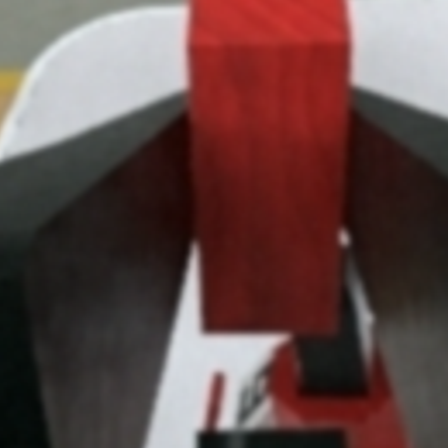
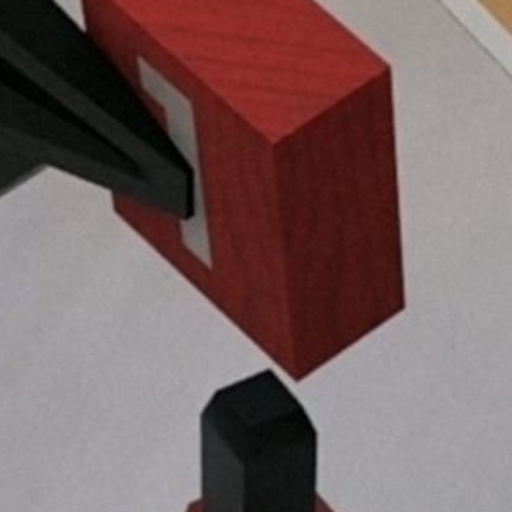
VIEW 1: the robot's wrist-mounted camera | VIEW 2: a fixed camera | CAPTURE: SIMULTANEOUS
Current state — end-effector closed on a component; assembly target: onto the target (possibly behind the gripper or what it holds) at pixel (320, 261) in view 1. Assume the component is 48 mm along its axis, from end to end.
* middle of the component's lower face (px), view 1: (267, 241)
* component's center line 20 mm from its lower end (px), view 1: (267, 136)
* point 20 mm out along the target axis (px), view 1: (305, 173)
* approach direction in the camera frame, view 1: [0.18, 0.74, 0.65]
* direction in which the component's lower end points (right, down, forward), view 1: [0.03, 0.79, 0.62]
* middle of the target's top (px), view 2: (258, 398)
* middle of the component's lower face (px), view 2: (257, 259)
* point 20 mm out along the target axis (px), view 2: (259, 290)
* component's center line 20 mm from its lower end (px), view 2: (247, 162)
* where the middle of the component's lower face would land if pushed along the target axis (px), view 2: (257, 340)
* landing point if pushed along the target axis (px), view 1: (280, 306)
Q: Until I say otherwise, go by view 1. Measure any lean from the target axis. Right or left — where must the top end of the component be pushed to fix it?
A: It must be pushed to the left.
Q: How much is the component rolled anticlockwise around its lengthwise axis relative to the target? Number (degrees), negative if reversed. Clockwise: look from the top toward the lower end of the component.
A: 13
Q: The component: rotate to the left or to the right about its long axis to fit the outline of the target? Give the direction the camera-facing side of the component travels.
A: left
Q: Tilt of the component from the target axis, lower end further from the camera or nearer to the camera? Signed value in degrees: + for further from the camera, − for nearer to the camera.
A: -3
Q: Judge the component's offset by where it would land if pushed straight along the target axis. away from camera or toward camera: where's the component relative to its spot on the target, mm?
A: toward camera, 8.3 mm
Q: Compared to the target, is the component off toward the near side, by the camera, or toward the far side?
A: Toward the near side, 8.3 mm.
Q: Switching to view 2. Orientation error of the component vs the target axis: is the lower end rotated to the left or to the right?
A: right
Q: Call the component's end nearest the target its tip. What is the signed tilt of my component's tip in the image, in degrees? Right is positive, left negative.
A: 4°
